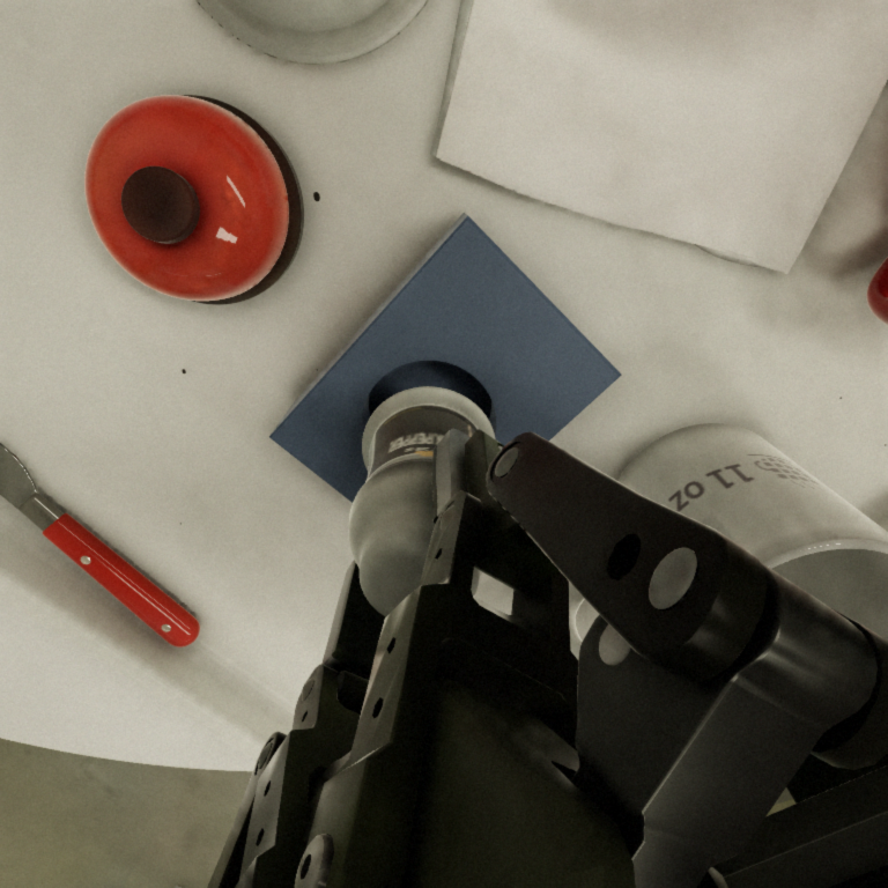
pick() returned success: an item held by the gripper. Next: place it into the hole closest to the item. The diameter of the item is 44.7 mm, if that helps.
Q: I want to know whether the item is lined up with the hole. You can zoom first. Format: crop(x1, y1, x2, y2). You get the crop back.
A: crop(200, 230, 600, 630)
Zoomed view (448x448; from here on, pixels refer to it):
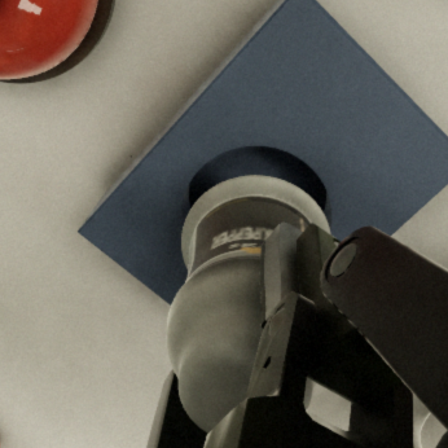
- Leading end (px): [256, 243]
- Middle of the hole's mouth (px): [256, 219]
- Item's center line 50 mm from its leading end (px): [249, 341]
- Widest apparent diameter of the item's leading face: 149 px
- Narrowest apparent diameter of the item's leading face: 132 px
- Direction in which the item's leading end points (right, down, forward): [0.01, -0.45, 0.89]
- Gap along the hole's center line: 20 mm
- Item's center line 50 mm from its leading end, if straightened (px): [252, 330]

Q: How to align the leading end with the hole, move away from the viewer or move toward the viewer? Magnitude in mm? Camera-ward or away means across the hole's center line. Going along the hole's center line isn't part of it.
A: 0 mm

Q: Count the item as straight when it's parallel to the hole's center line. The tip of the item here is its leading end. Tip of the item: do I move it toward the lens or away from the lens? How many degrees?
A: Away from the lens, 3.7°

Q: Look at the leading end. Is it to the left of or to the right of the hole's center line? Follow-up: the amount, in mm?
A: 0 mm
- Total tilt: 3.7 deg
